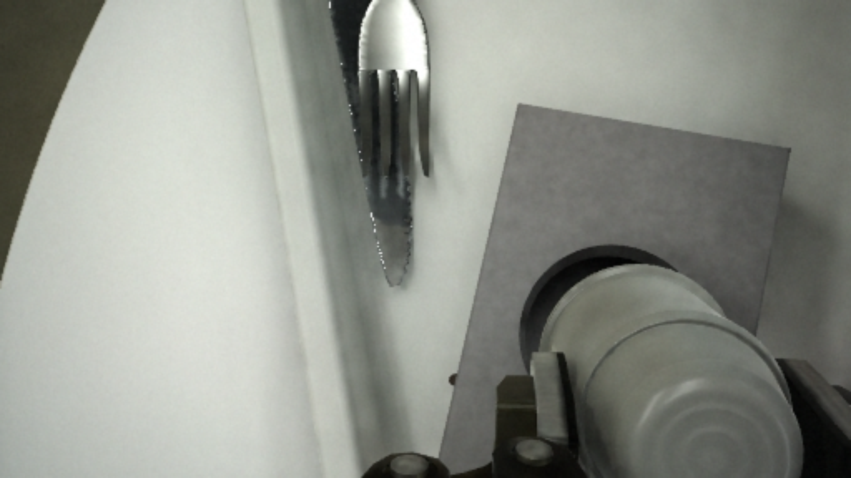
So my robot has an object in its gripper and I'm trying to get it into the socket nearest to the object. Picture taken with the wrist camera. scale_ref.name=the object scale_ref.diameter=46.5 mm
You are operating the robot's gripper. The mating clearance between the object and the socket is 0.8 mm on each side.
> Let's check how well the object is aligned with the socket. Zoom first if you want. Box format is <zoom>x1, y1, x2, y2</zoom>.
<zoom>411, 38, 851, 478</zoom>
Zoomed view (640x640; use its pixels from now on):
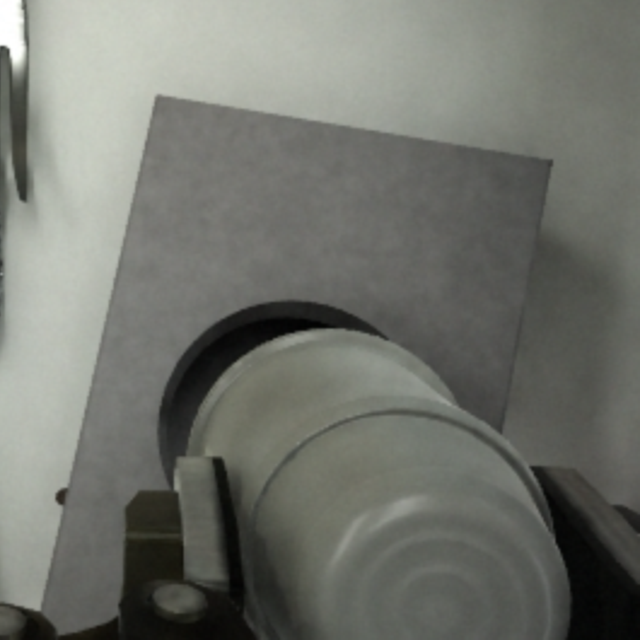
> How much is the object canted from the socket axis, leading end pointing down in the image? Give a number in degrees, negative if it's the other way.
-13
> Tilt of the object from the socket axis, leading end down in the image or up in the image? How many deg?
13° up
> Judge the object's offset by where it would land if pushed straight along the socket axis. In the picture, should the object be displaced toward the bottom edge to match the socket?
No
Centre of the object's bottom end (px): (325, 466)
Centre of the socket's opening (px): (292, 433)
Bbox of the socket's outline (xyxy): [157, 300, 432, 570]
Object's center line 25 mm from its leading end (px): (355, 504)
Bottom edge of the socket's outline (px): (296, 570)
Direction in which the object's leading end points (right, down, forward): [0.09, -0.07, 0.99]
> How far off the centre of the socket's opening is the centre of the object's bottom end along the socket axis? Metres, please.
Unclear when looking along the axis: about 0.0000 to 0.0200 m. A look from the side would help.
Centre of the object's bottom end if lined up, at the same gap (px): (295, 430)
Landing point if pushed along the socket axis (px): (320, 466)
